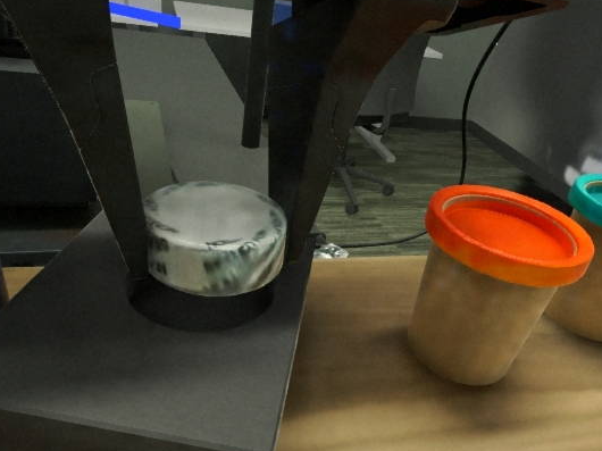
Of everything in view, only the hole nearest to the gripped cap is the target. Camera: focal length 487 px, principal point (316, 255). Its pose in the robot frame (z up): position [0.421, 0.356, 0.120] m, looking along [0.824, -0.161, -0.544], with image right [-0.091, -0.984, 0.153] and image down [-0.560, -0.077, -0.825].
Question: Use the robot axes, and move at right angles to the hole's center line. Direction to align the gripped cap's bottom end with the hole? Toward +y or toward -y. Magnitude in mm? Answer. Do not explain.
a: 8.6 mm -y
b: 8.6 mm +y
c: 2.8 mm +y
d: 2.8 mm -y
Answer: c
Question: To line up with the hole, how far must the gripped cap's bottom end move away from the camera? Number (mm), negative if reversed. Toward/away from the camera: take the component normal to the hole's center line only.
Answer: -0.1
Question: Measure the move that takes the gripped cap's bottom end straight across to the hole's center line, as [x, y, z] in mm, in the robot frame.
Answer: [-0.3, 2.8, 0.0]
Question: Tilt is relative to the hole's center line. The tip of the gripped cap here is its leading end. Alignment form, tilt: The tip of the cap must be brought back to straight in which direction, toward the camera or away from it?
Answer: The tip must be brought back 2° away from the camera.
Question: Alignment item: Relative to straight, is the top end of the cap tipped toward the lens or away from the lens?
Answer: The top end is tipped 2° away from the lens.
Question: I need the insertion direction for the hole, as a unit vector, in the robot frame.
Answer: [0.00, 0.00, -1.00]
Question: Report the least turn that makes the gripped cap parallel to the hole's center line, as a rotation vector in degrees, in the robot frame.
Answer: [-1, -2, 0]
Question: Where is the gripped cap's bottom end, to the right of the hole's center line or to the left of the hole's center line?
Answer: right
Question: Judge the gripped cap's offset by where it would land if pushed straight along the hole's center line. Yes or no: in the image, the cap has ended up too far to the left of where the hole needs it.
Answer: No
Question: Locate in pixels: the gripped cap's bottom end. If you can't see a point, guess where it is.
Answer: (213, 260)
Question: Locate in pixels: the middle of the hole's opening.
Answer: (203, 281)
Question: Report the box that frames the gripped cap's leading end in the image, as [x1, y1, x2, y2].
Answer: [144, 227, 279, 300]
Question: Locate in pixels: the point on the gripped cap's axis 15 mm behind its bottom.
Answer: (216, 213)
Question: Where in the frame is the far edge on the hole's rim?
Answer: (205, 241)
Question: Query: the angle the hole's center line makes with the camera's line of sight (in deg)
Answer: 53°
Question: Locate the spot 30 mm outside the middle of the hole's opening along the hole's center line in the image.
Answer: (206, 189)
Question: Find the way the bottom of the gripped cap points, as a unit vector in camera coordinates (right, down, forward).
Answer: [-0.16, 0.84, 0.51]
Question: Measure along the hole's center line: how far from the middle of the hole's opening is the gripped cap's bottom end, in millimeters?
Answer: 7.6 mm
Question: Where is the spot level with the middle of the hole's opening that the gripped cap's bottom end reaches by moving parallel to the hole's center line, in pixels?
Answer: (212, 281)
